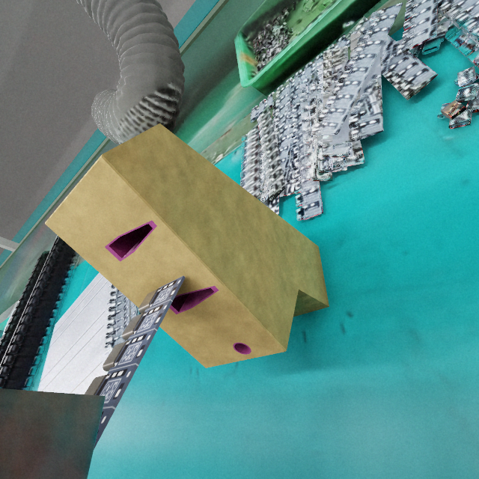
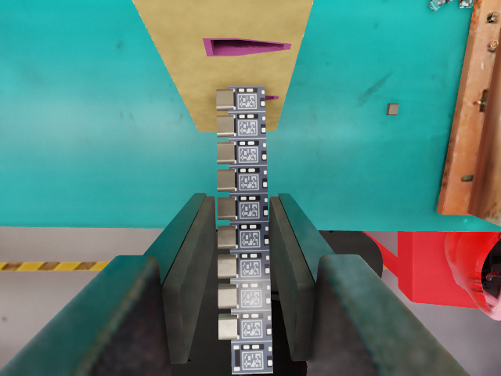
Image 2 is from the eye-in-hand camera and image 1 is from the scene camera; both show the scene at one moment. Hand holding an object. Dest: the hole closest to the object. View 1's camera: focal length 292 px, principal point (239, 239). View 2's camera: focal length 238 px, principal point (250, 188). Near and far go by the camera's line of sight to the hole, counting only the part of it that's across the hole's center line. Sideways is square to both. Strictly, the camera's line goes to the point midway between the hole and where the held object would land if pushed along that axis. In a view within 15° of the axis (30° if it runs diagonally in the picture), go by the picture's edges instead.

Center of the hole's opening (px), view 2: (247, 98)
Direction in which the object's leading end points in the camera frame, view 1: [0.24, -0.62, 0.75]
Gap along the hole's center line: 1 mm
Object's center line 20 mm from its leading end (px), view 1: (141, 331)
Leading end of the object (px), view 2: (240, 86)
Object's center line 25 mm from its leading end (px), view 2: (242, 147)
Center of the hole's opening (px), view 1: (191, 298)
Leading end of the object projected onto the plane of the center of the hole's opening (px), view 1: (168, 283)
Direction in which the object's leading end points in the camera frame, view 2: [-0.04, -1.00, 0.09]
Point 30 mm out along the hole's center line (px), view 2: (249, 163)
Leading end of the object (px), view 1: (168, 284)
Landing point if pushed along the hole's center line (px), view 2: (240, 85)
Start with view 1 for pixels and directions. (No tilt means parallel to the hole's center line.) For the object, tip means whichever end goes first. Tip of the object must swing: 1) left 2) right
2
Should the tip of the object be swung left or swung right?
It should be swung right.
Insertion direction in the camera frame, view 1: [0.29, -0.57, 0.77]
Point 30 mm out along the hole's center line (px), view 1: (149, 373)
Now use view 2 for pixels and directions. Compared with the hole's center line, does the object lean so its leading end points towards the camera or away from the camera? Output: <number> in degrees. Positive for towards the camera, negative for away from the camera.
4
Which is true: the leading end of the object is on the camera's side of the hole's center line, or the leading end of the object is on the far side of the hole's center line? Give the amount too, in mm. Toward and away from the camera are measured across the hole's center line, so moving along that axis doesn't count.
10 mm to the camera's side
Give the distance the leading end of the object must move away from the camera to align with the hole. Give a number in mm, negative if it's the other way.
10
